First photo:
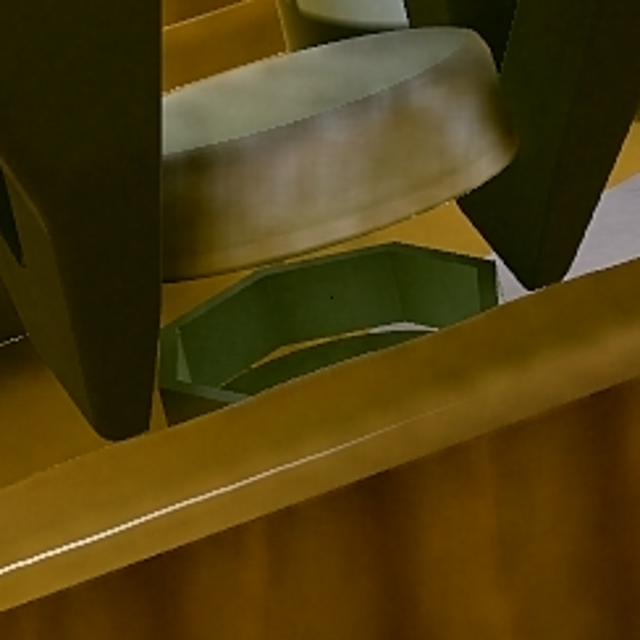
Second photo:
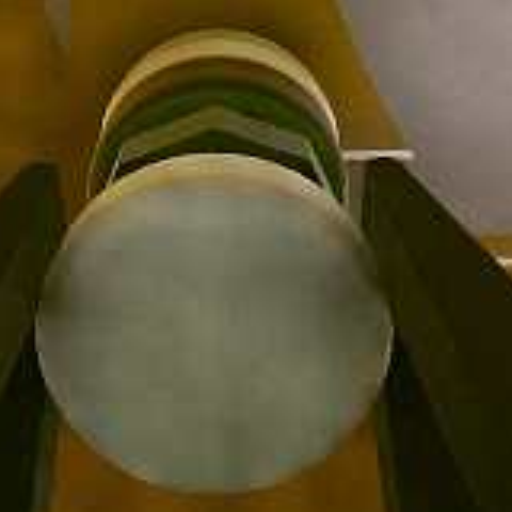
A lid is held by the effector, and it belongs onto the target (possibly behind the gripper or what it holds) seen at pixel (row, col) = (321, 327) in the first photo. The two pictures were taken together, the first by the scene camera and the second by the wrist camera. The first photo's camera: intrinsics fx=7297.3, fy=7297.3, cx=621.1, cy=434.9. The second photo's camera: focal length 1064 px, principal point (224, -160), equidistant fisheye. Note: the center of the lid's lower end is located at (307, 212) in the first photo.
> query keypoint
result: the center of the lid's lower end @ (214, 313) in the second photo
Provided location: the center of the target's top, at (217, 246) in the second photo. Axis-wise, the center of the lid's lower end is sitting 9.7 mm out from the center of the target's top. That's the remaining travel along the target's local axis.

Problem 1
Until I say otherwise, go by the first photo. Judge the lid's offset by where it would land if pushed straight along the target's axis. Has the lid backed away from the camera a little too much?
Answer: No
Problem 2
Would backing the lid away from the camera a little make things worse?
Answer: No
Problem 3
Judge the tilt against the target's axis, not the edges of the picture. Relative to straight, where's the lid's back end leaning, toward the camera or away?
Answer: It's leaning away from the camera.
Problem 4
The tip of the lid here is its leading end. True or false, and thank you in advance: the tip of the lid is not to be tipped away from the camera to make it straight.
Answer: False
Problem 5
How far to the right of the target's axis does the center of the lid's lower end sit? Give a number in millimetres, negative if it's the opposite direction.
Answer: 0
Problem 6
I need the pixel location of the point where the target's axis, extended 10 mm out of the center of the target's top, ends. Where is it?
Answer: (298, 198)
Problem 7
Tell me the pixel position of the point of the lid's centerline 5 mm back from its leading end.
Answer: (287, 147)
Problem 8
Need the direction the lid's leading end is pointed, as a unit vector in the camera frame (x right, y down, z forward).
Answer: [0.28, 0.94, 0.22]
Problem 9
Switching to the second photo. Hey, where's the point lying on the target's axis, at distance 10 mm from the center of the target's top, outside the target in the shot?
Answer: (217, 295)
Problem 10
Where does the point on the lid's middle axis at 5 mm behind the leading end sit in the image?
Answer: (214, 331)
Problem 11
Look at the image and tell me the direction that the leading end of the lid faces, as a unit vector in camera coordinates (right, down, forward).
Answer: [0.00, 0.08, 1.00]
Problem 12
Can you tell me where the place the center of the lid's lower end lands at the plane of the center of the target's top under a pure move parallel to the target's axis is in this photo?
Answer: (215, 264)
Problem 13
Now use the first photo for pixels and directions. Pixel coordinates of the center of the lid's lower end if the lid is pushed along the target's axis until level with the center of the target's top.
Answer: (336, 331)
